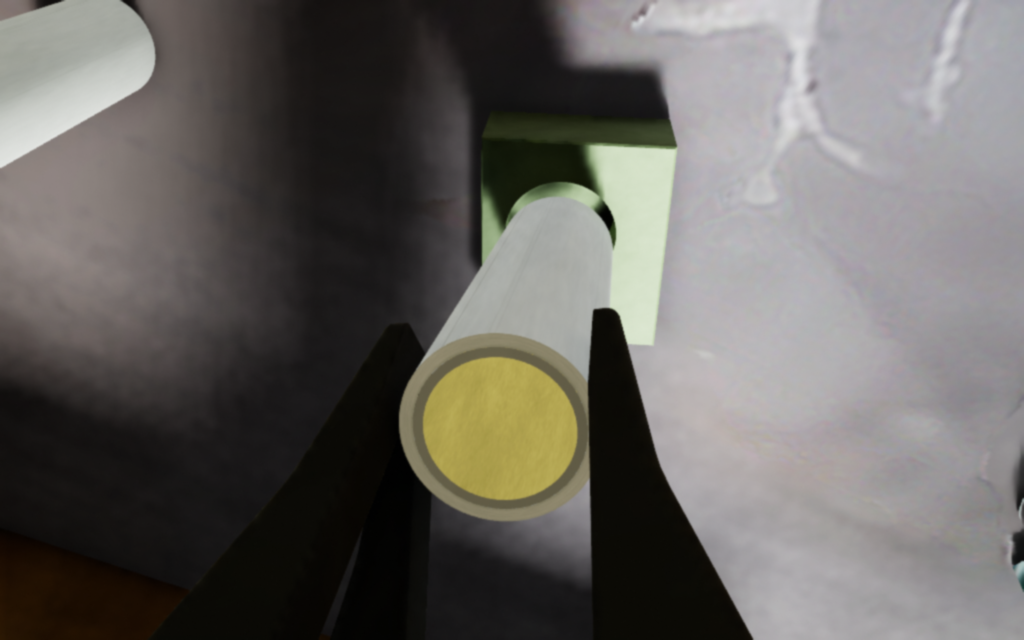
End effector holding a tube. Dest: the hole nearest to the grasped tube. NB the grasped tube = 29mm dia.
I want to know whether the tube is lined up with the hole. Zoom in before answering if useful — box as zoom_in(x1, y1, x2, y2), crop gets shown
zoom_in(270, 110, 800, 640)
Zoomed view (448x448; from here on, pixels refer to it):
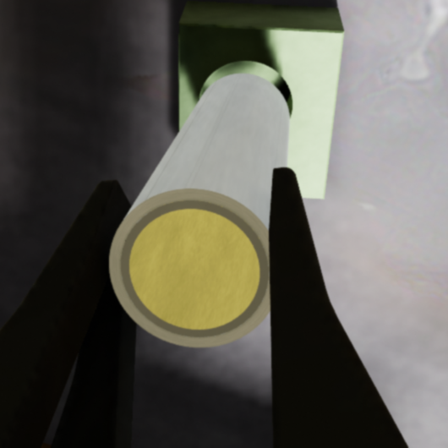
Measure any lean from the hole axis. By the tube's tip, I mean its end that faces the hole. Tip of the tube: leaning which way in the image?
Right
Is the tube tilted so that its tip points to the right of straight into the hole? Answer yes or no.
yes
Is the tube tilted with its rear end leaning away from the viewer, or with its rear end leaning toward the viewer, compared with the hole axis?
Toward
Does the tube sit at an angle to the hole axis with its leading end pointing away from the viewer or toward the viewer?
Away
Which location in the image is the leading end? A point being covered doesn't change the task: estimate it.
[242, 120]
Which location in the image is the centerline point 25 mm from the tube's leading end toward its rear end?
[235, 140]
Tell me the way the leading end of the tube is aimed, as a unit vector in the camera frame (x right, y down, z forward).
[0.12, -0.30, 0.95]
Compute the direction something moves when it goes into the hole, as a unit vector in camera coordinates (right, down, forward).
[0.08, -0.49, 0.87]
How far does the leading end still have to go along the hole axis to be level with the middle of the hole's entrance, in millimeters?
10.9 mm
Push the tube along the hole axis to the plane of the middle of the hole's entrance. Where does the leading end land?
[243, 105]
